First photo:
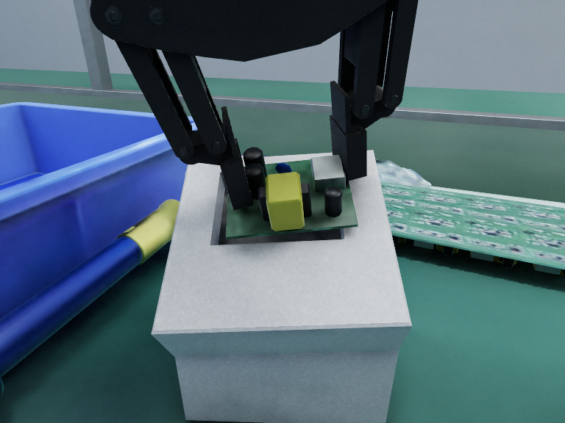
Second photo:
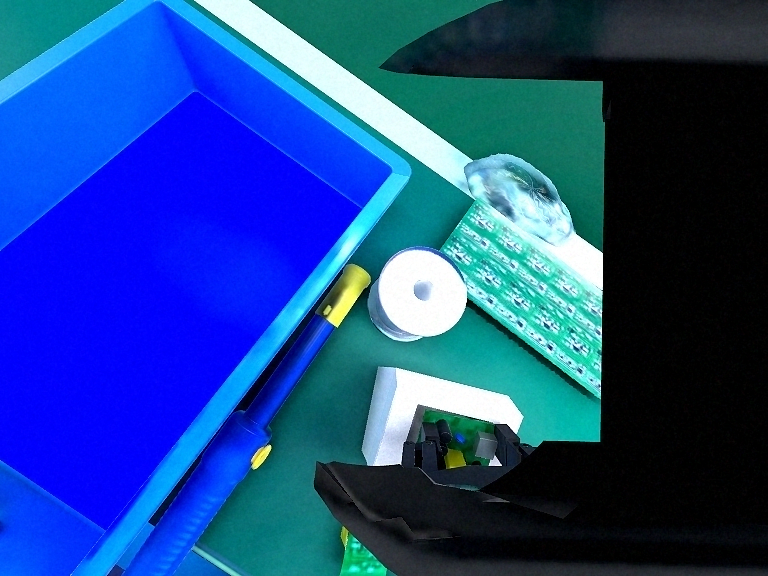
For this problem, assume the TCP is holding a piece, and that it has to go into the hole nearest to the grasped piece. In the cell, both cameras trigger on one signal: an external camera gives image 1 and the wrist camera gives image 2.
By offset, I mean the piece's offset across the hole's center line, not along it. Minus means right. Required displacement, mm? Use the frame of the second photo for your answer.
4.6 mm
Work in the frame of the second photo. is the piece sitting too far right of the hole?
yes
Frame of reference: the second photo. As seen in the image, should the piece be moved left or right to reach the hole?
Left
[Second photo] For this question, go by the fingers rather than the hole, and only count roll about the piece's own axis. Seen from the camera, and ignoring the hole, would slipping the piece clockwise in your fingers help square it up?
No
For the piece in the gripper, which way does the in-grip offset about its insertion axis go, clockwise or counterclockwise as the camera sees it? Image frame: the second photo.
clockwise
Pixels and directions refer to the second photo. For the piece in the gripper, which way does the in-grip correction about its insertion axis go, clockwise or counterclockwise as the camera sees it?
counterclockwise
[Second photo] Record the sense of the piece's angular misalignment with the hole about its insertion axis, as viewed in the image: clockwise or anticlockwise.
anticlockwise
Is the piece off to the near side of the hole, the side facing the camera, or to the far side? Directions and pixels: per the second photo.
far
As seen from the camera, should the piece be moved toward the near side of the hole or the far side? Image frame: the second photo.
near
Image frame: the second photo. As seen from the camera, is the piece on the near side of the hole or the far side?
far
